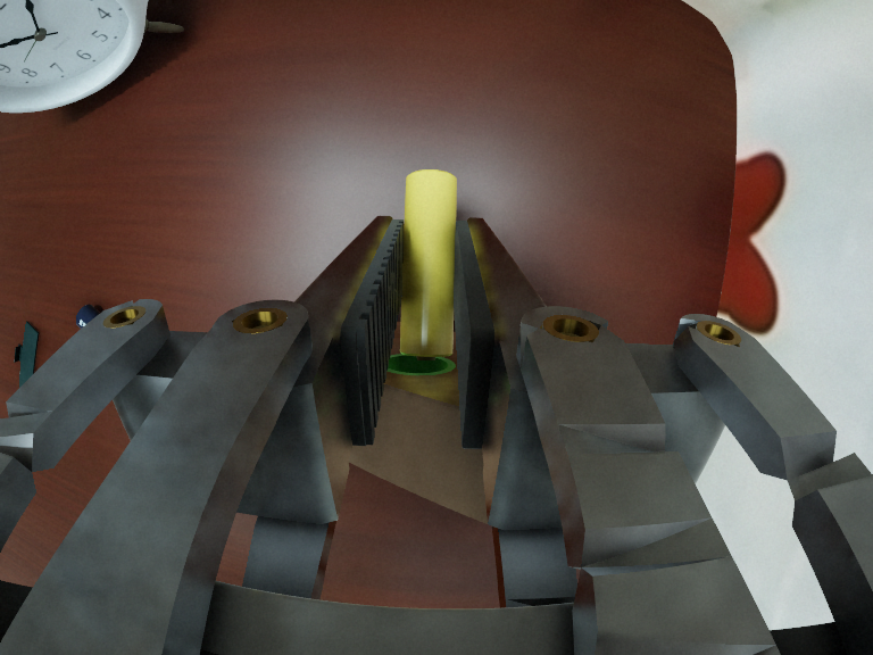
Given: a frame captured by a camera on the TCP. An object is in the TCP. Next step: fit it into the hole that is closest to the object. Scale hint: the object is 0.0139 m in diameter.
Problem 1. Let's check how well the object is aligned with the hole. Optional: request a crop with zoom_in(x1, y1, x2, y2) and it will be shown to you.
zoom_in(300, 170, 530, 400)
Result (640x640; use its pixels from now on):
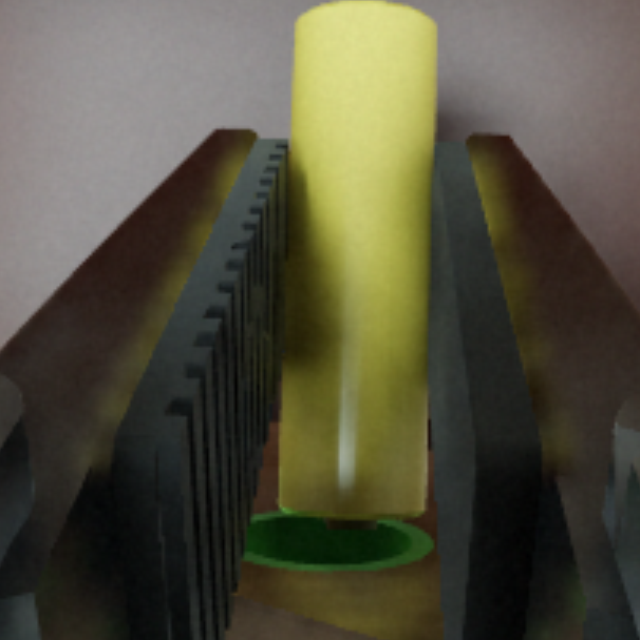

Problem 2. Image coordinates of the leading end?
[351, 528]

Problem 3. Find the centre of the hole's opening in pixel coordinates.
[322, 538]

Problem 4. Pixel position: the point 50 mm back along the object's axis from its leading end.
[366, 20]

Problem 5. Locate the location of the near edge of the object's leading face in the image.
[351, 534]

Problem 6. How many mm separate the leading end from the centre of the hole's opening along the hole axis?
2 mm

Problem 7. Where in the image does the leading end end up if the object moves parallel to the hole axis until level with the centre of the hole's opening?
[350, 545]

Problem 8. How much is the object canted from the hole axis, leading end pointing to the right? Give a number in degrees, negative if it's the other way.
0.6

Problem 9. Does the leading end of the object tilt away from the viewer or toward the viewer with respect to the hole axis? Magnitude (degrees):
Toward, 10.5 degrees

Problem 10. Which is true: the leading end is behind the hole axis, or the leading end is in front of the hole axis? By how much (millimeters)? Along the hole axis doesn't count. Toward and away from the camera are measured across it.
In front, 2 mm

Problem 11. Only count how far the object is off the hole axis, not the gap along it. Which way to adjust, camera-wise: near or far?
Far.

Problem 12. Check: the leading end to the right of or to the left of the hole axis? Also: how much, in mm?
Right, 3 mm

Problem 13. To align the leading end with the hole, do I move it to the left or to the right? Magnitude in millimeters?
Left, 3 mm
